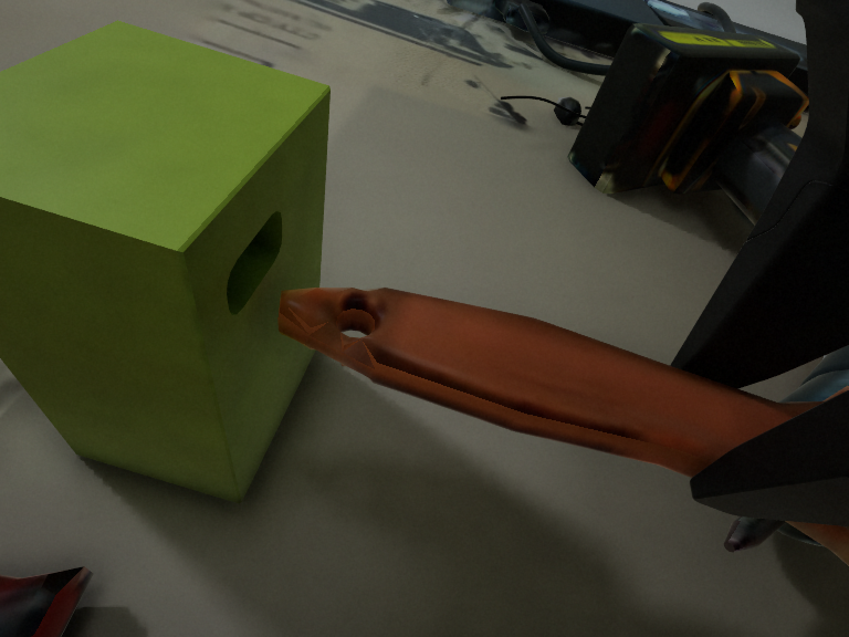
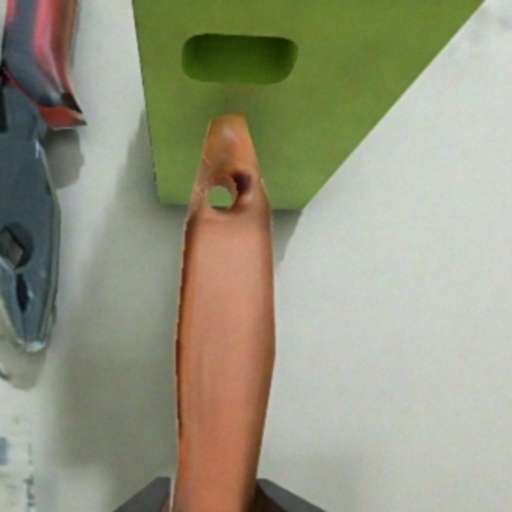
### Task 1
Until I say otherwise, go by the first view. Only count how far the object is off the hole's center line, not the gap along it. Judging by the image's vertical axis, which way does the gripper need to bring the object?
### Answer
Up
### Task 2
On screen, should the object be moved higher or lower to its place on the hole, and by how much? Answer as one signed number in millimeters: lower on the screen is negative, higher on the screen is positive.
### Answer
+6.7 mm
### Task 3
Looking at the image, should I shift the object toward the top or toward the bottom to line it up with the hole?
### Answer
Shift it toward the top of the image.
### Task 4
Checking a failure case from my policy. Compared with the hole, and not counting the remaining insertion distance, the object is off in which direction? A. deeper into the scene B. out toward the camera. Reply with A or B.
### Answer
A
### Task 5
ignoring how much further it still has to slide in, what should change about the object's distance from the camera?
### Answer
make it closer
